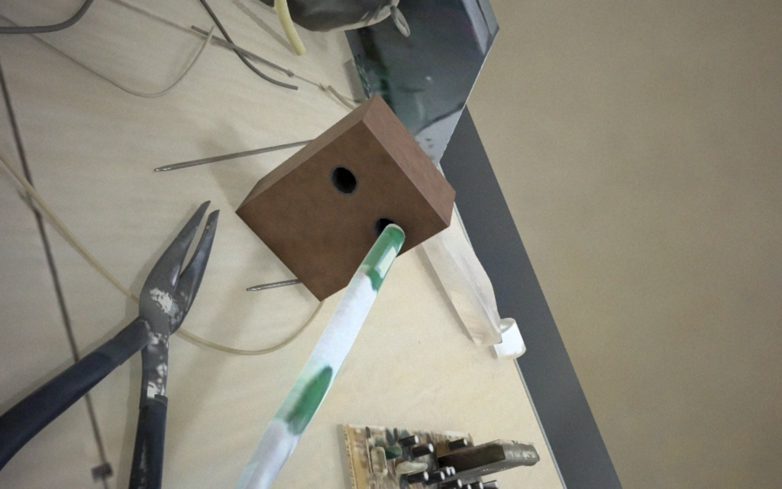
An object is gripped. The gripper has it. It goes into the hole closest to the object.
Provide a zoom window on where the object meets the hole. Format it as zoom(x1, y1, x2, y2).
zoom(340, 200, 440, 300)
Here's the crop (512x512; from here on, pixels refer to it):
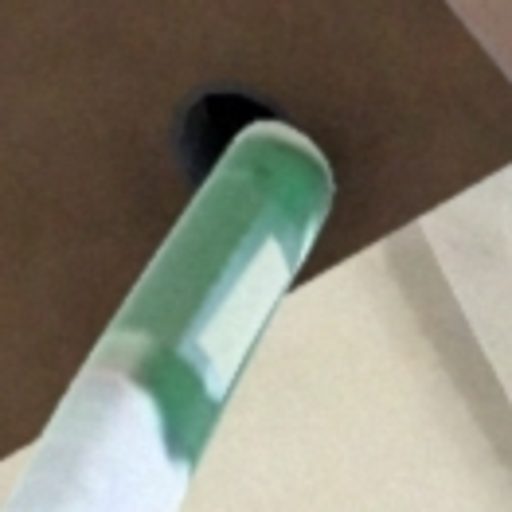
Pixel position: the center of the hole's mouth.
(240, 155)
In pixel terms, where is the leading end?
(284, 171)
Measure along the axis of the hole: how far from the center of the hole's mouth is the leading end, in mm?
2.1 mm
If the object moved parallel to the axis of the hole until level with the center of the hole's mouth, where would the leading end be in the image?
(287, 159)
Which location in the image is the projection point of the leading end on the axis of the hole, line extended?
(236, 167)
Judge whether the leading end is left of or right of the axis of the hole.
Right
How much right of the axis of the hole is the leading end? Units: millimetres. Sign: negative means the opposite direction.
4.2
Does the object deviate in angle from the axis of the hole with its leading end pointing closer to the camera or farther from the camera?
Closer
